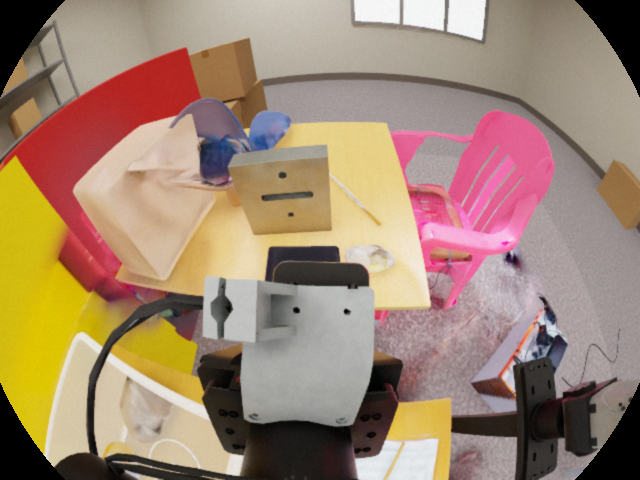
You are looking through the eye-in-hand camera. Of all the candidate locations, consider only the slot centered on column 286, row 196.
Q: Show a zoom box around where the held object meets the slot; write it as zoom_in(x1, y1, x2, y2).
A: zoom_in(240, 130, 400, 290)
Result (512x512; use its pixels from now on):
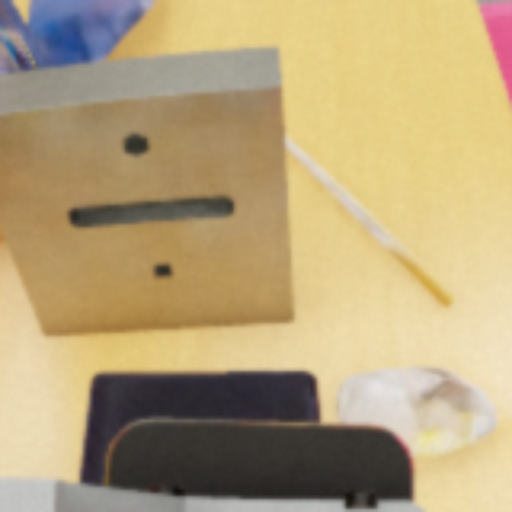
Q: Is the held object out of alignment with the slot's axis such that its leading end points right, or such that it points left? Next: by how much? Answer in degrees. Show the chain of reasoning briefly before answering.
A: Leading end at (203, 375)
10 mm back along its center line: (203, 400)
If it were straight, that would be at (202, 400)
The difference has a component of 0.6 px right
At about 3.05 px/mm, that's 0.6 / 3.05 = 0.2 mm
Its rear end leans asin(0.2 / 10) = 1° that way, so its leading end points left
Answer: left, 1°
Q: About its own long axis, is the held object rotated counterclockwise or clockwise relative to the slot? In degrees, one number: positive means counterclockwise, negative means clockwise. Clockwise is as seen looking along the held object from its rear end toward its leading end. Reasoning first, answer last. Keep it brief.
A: Across its leading end, its midline runs from (94, 376) to (313, 375)
Matched to the slot, that would run from (96, 382) to (313, 368)
So it's rolled about 5° clockwise
Answer: -5
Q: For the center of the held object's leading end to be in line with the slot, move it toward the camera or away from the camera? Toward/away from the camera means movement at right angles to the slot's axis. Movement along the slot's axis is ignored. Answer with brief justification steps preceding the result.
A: Leading end at (203, 375), slot at (149, 212)
Gap along the axis ≈ 115.7 mm
Pushed straight in, it lands at (213, 165)
Its miss has a component of 51.8 px toward the camera
Scale that way ≈ 1.72 px/mm
Offset = 51.8 / 1.72 = 30.1 mm
Answer: away
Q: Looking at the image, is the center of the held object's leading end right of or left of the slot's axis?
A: right
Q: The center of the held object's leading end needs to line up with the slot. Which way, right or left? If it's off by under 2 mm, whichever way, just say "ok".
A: left
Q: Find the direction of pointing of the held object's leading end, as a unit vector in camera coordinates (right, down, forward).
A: [-0.03, -0.77, 0.63]
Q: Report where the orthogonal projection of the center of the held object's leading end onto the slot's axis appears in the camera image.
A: (124, 419)
